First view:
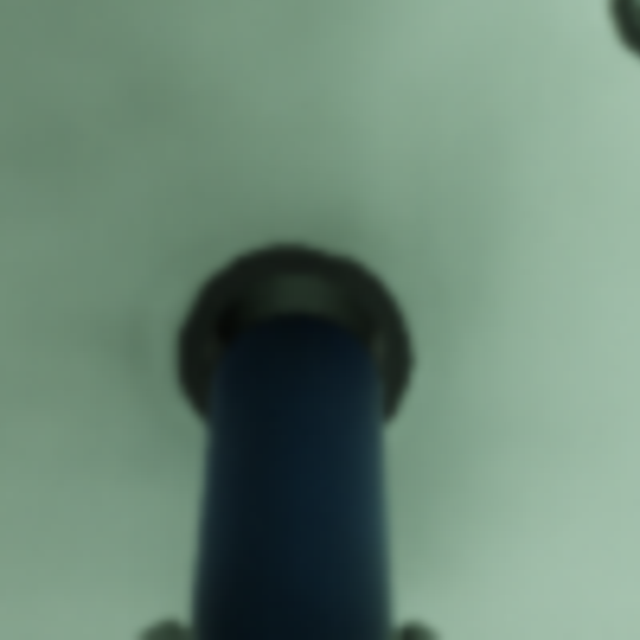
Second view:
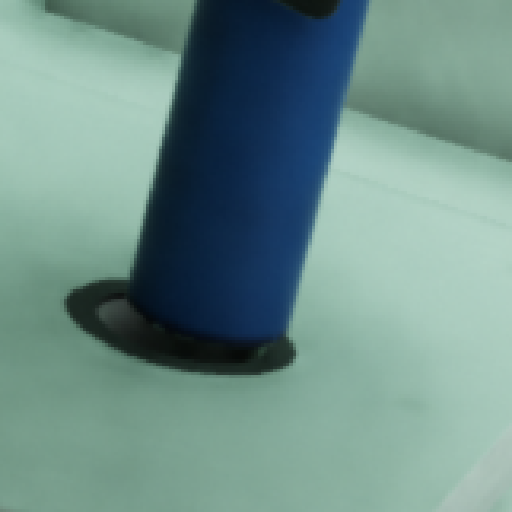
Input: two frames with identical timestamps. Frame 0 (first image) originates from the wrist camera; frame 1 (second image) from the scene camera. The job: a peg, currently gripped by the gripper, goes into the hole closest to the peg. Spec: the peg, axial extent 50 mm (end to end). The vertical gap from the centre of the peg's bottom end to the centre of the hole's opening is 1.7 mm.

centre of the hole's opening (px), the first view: (295, 358)
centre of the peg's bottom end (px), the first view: (296, 388)
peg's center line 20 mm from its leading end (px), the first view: (293, 533)
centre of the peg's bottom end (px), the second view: (206, 315)
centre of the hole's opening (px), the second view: (182, 326)
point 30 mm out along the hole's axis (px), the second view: (252, 37)
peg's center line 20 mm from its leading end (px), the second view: (252, 124)
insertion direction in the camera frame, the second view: [-0.24, 0.91, 0.35]
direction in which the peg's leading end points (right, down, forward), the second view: [-0.24, 0.91, 0.35]
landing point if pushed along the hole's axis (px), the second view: (202, 332)
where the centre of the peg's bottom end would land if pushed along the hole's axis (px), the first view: (296, 377)
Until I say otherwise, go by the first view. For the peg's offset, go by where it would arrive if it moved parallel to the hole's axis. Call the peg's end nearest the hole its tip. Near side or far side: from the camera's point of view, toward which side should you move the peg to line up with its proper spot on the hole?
Near side
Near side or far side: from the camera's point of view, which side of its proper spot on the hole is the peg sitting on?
Far side
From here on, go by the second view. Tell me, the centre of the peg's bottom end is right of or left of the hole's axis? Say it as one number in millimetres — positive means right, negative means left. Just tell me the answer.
2
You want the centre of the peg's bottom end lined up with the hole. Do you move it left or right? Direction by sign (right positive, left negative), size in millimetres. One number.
-2
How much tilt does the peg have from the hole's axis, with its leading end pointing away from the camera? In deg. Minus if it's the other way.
0
